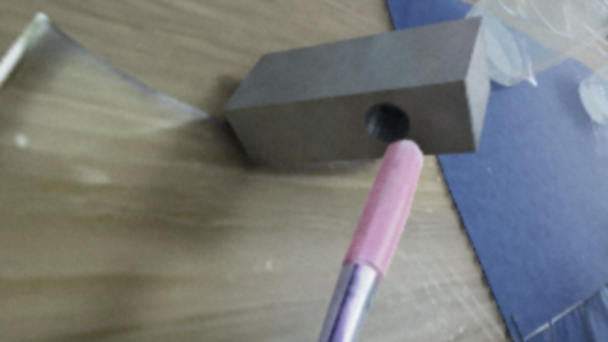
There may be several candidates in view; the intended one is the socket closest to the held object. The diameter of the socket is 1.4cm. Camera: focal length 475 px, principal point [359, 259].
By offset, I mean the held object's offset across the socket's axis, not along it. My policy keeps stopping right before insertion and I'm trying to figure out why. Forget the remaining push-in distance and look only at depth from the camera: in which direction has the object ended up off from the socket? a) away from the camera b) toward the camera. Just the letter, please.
b

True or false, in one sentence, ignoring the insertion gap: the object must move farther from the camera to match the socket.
True, it must move farther from the camera.

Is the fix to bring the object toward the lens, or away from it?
Away from the lens, 5.2 mm.

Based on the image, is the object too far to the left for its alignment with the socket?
No
